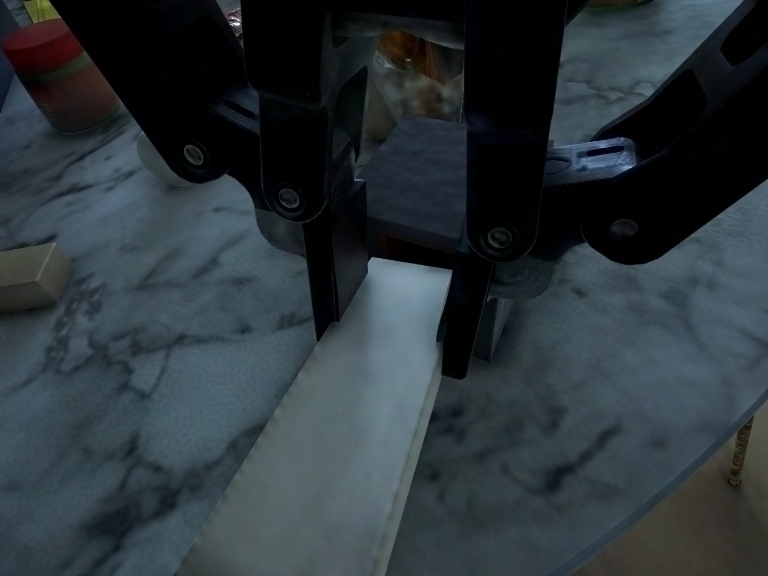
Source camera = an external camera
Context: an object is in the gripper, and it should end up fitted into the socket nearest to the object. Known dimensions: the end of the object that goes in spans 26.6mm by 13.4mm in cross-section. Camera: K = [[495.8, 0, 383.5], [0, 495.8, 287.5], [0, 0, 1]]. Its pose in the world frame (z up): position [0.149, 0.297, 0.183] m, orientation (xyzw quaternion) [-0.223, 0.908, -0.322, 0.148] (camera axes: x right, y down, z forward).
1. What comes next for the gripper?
Tilt the object's back end 3.5° left and 18.6° to the far side, pivoting on its leading end. Move the object 2 mm to the far side. Then push it straight in.

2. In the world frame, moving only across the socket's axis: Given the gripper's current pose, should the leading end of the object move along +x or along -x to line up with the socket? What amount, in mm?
0 mm

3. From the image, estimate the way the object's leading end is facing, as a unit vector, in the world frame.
[0.25, -0.93, -0.27]

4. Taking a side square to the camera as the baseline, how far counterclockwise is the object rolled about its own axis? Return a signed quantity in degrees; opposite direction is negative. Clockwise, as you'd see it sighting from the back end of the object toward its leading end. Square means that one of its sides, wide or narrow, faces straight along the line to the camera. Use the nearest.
+17.1

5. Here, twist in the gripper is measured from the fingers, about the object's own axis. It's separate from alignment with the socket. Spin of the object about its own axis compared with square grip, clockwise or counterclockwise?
counterclockwise

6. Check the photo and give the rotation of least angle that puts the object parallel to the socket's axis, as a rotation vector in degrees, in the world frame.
[-16, -1, -11]
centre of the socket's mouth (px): (428, 264)
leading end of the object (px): (416, 283)
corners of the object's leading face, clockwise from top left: (371, 255), (465, 270), (461, 310), (371, 294)
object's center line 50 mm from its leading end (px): (357, 416)
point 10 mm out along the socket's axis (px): (414, 288)
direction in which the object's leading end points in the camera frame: [0.29, -0.55, 0.79]
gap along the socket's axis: 10 mm
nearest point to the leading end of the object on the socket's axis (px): (415, 287)
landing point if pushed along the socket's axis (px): (429, 259)
